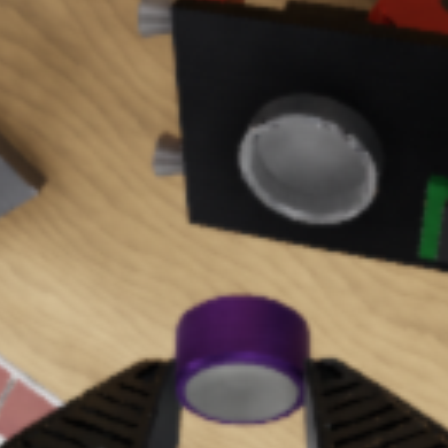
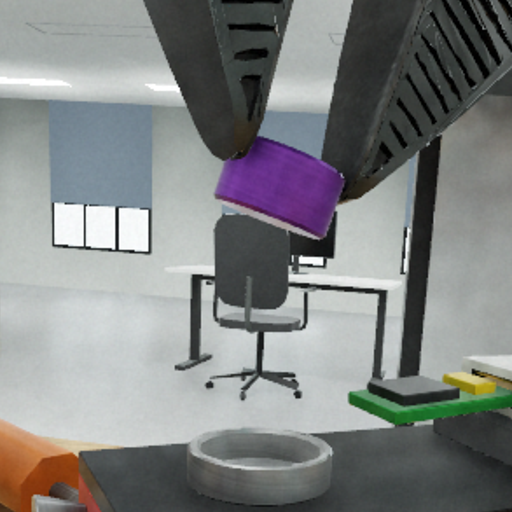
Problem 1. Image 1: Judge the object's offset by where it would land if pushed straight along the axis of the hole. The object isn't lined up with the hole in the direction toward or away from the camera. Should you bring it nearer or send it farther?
Farther
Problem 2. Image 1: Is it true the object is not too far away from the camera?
Yes
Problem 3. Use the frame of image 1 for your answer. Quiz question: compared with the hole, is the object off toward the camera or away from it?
Toward it
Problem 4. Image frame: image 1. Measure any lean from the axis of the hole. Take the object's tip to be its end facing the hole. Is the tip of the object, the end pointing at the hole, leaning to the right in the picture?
No
